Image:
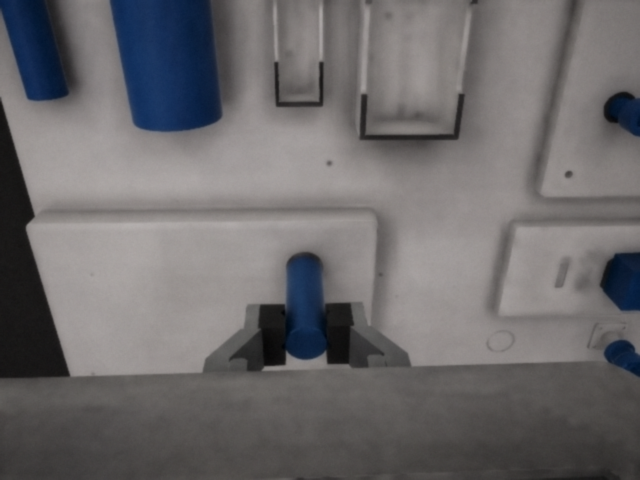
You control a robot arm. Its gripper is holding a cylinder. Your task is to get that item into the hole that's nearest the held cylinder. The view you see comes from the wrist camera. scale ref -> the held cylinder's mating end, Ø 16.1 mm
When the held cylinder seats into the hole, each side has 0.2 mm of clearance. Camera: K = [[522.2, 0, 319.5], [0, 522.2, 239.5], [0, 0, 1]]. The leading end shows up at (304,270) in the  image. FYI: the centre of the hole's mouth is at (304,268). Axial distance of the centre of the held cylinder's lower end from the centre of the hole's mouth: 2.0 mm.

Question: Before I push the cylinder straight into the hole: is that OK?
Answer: Yes. It's lined up and straight, so guide it straight in.
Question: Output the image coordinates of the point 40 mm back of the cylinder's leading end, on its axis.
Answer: (306,328)
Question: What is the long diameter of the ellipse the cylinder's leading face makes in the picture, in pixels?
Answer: 36 px
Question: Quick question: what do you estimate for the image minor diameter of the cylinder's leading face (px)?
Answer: 30 px
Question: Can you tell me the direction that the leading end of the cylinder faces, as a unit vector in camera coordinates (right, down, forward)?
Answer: [-0.05, -0.50, 0.86]
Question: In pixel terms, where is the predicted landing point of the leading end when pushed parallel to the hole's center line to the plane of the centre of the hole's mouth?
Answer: (304,267)
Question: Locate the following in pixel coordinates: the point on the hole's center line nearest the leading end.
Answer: (304,270)
